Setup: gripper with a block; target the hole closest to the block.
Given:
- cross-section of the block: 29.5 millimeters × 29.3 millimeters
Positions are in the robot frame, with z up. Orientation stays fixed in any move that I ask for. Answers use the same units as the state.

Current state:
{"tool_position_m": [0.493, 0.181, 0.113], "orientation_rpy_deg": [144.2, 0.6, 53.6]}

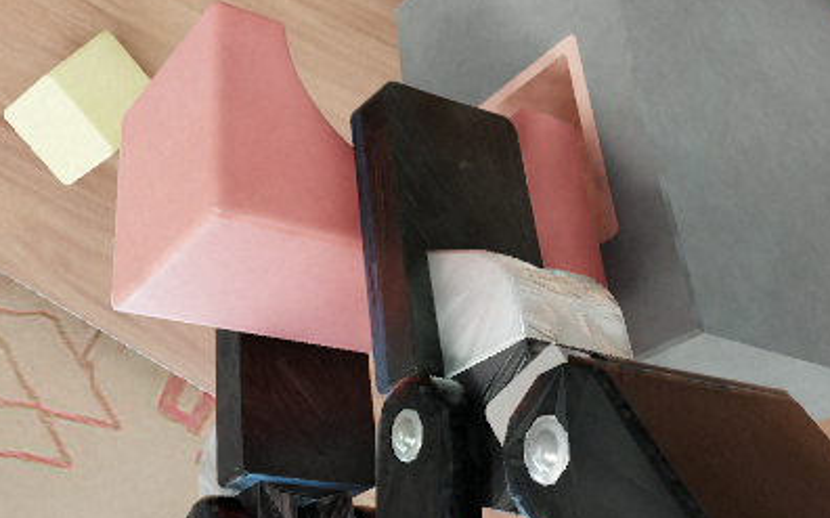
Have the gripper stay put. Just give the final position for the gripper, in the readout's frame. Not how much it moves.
[0.493, 0.181, 0.113]
